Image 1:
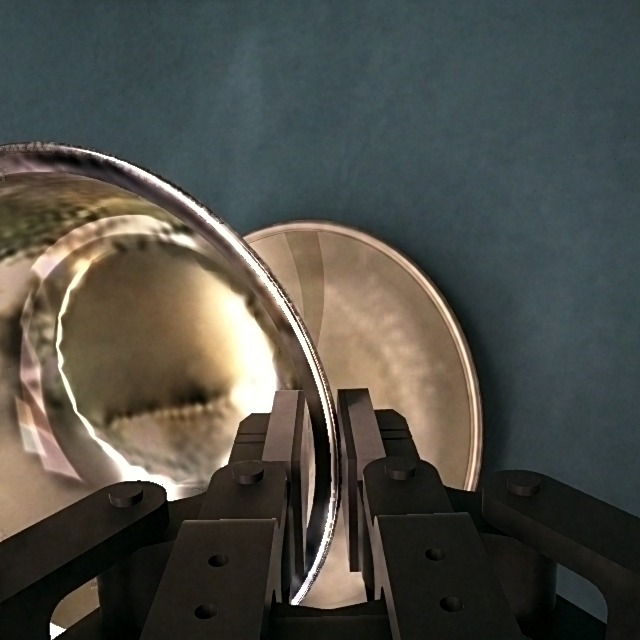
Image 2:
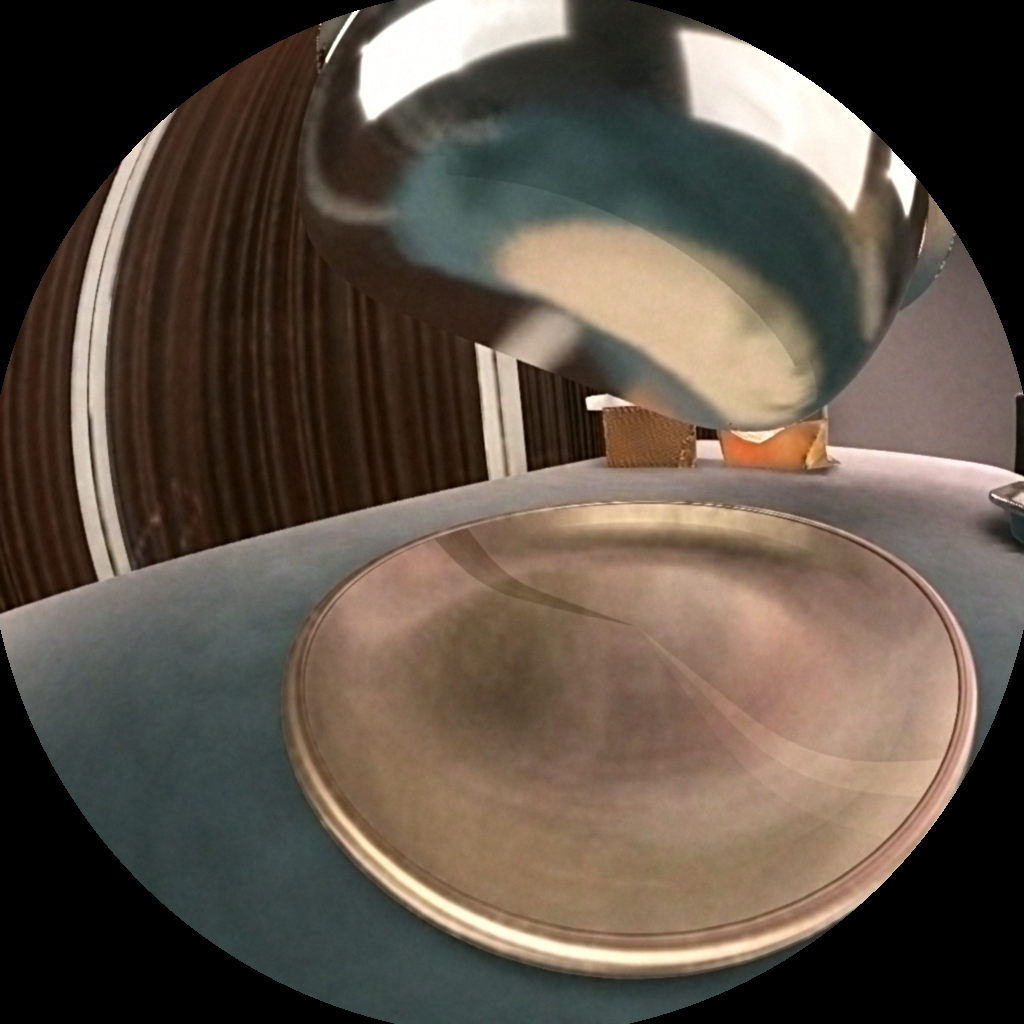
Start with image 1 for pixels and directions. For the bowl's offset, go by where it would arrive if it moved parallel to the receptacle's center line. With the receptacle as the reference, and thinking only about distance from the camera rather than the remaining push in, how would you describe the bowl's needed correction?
Closer to the camera
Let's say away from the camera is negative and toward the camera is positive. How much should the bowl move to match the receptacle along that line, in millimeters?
+9.5 mm
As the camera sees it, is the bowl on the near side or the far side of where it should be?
the far side
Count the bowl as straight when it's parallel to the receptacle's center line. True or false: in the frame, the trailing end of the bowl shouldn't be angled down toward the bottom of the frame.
True
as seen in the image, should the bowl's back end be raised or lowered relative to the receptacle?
it should be raised.
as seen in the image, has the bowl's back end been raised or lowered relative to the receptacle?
it's been lowered.
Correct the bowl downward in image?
Yes
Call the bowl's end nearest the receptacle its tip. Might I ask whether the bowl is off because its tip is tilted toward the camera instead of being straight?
No
